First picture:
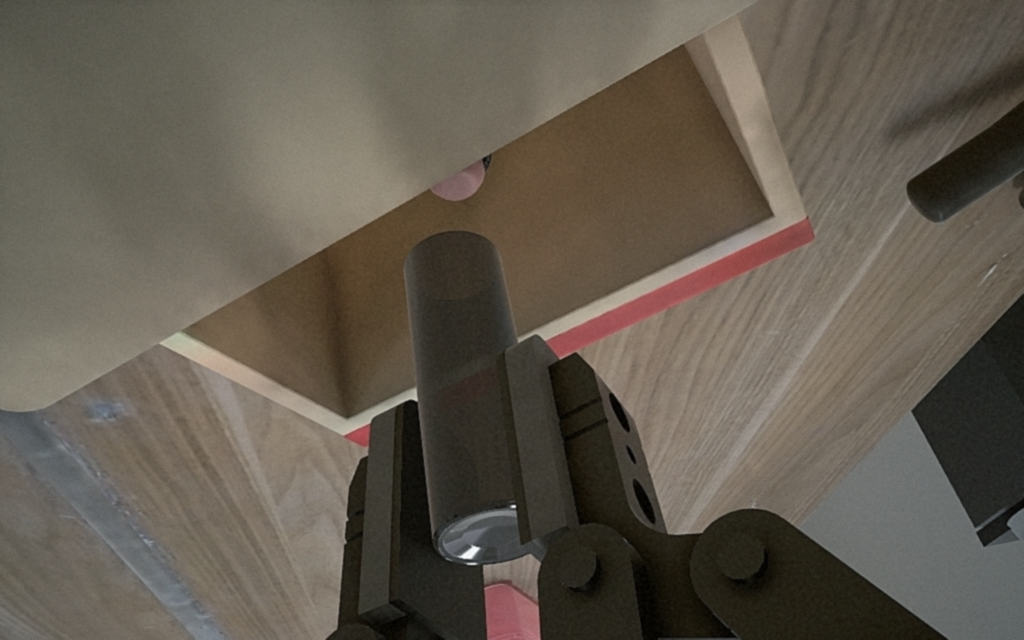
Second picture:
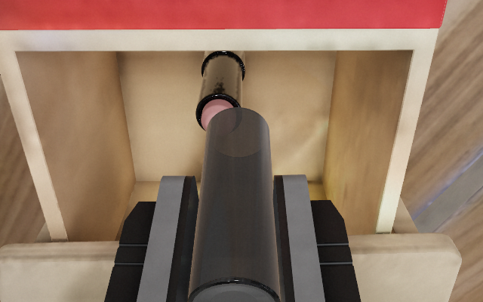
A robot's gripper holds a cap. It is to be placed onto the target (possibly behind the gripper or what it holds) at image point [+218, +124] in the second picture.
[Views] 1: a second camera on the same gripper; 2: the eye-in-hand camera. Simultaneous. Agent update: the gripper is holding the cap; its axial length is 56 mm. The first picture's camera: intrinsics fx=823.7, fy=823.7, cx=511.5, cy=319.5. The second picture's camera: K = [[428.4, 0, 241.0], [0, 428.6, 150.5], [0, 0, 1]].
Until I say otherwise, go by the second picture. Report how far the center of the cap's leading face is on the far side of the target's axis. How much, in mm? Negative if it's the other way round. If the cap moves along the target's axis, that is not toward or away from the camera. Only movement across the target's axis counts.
-5
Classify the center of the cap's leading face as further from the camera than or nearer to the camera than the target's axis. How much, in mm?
nearer, 5 mm
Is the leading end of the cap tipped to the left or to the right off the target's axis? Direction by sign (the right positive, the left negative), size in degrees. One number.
1
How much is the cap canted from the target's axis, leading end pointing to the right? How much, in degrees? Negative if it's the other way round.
1
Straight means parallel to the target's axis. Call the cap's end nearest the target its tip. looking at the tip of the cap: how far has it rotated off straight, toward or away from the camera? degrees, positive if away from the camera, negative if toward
-7°
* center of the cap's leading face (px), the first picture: (452, 267)
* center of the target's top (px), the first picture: (458, 186)
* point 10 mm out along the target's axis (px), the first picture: (466, 225)
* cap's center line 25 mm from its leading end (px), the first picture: (469, 369)
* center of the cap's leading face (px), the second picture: (237, 133)
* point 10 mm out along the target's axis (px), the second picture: (216, 140)
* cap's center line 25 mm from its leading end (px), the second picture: (236, 193)
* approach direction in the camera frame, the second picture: [-0.01, -0.53, 0.85]
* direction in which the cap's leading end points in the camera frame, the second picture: [0.01, -0.63, 0.78]
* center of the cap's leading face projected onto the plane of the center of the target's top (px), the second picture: (237, 112)
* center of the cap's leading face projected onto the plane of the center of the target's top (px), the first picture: (441, 214)
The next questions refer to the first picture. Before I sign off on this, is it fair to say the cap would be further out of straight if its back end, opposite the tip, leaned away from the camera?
No
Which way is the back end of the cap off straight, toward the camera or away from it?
Toward the camera, by 7°.
